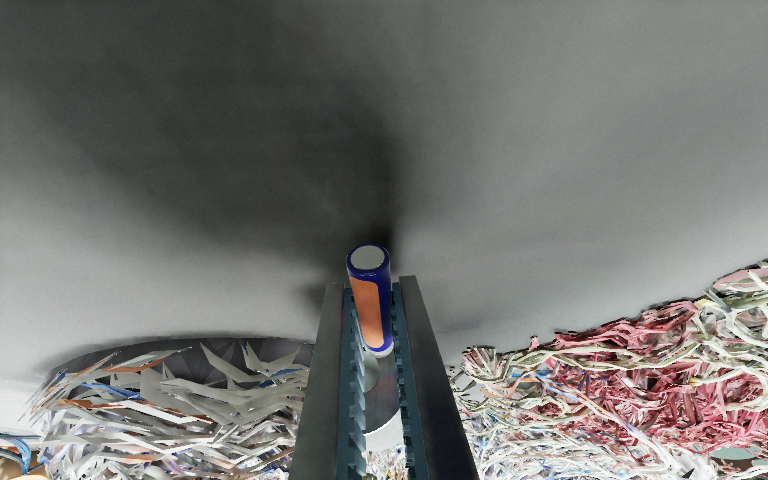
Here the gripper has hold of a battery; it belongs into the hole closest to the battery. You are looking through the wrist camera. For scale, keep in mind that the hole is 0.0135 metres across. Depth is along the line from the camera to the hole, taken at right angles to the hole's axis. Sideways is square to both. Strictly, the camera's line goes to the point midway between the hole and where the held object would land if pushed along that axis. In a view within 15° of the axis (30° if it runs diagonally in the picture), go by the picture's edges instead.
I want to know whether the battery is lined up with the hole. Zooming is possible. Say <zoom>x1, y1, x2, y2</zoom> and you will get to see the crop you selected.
<zoom>310, 260, 470, 420</zoom>
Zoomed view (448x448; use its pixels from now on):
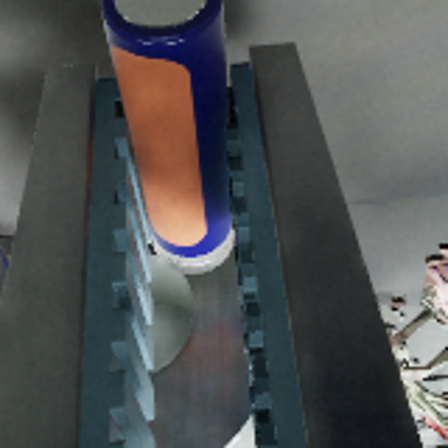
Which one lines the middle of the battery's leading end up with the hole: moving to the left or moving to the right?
Left
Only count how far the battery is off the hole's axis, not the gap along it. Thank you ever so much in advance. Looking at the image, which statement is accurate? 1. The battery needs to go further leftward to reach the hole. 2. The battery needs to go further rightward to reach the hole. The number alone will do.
1
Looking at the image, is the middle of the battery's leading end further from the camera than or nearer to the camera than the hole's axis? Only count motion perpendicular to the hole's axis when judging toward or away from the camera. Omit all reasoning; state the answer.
Further
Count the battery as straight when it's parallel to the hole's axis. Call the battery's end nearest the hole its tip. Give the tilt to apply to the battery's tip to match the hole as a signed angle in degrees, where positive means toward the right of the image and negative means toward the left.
+5°
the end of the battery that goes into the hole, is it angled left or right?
left
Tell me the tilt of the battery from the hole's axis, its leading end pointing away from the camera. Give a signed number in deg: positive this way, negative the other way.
-1
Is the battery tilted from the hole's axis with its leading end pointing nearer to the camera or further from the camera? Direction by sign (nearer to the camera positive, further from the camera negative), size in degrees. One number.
1
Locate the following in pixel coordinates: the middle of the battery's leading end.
(194,237)
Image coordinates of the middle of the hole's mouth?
(137,312)
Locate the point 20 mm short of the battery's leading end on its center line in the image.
(182,151)
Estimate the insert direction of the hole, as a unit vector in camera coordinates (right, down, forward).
[0.13, 0.70, 0.70]
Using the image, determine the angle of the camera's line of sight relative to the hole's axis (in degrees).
21
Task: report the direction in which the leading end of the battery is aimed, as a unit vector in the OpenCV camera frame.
[0.05, 0.74, 0.67]
